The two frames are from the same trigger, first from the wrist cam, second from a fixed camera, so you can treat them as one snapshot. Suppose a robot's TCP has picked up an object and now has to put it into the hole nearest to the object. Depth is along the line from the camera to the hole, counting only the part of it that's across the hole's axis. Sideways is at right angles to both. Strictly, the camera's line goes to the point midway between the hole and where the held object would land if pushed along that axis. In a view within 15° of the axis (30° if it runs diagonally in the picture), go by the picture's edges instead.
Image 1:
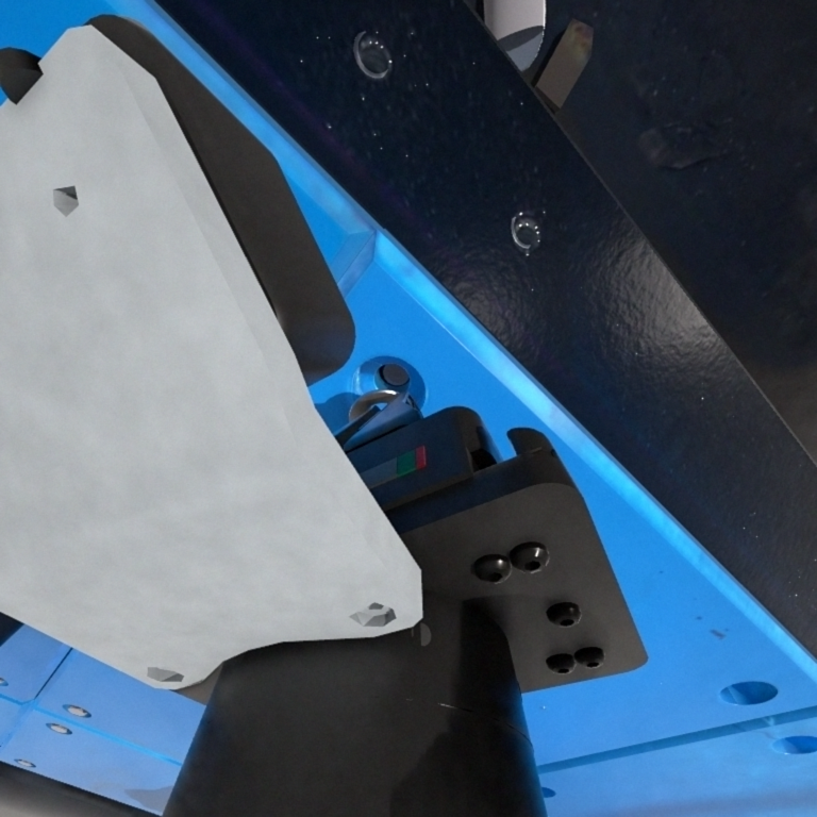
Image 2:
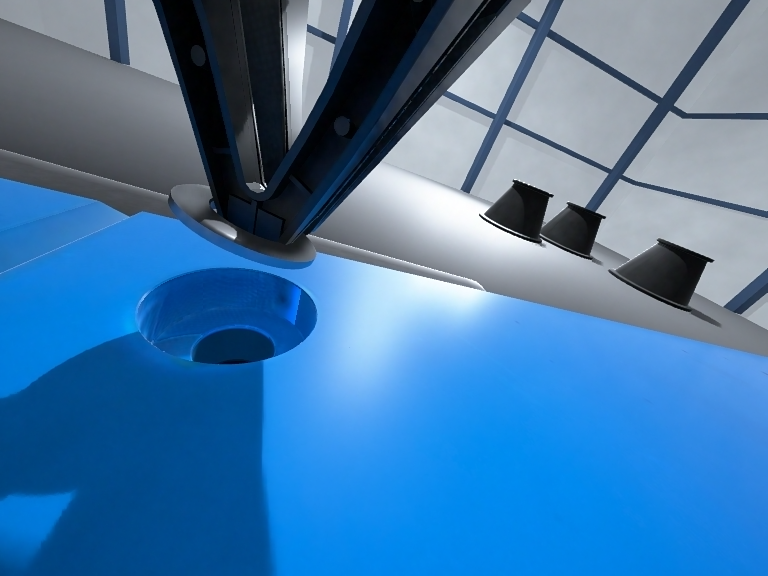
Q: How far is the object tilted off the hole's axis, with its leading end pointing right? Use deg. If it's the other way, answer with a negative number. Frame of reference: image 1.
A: -17.0
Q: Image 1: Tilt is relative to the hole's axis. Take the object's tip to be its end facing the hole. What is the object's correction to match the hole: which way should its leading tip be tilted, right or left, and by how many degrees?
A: Right, 17.0 degrees
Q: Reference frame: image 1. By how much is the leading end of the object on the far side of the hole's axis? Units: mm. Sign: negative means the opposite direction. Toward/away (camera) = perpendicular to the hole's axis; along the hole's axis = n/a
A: 1.9
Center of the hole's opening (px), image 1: (387, 392)
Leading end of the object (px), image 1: (381, 415)
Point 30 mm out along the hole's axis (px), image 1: (377, 420)
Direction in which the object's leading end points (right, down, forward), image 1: [-0.17, -0.55, 0.81]
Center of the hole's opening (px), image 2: (239, 305)
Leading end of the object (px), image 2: (250, 231)
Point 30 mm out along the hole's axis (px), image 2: (247, 191)
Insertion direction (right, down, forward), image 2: [-0.30, 0.84, 0.46]
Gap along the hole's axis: 21.8 mm
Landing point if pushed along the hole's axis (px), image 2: (243, 310)
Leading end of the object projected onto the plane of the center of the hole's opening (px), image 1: (388, 395)
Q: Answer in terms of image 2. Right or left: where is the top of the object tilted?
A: right
